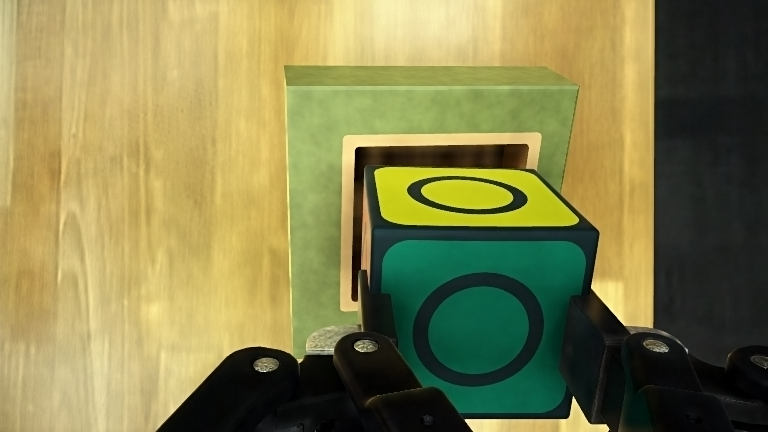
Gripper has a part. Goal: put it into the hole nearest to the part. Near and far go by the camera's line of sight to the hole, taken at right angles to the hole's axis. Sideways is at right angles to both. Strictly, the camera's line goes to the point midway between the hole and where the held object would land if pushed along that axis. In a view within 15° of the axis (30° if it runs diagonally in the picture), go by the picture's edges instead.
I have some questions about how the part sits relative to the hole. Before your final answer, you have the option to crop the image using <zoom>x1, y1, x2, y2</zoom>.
<zoom>250, 30, 610, 390</zoom>
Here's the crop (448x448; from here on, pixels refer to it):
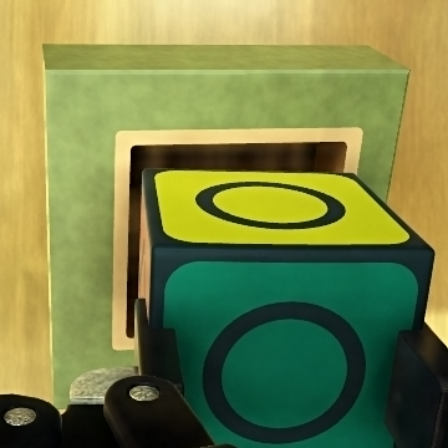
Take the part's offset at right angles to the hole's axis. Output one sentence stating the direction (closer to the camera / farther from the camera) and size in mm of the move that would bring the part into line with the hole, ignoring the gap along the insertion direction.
Move it 3.1 mm closer to the camera.
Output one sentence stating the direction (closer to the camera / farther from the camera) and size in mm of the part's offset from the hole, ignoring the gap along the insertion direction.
The part is 3.1 mm farther from the camera.
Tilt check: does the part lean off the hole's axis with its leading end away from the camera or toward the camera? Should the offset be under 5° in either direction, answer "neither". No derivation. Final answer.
Away
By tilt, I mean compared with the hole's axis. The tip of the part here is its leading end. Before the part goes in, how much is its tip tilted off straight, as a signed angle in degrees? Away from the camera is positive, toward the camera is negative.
+8°
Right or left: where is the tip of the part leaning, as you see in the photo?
right
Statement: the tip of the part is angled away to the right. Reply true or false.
true
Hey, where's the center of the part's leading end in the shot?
(242, 268)
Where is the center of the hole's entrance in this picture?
(233, 243)
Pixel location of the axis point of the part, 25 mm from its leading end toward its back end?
(258, 309)
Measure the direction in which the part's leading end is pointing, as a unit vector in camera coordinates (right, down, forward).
[-0.06, -0.34, 0.94]
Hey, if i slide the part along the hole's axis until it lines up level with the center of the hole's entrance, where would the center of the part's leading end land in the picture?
(234, 253)
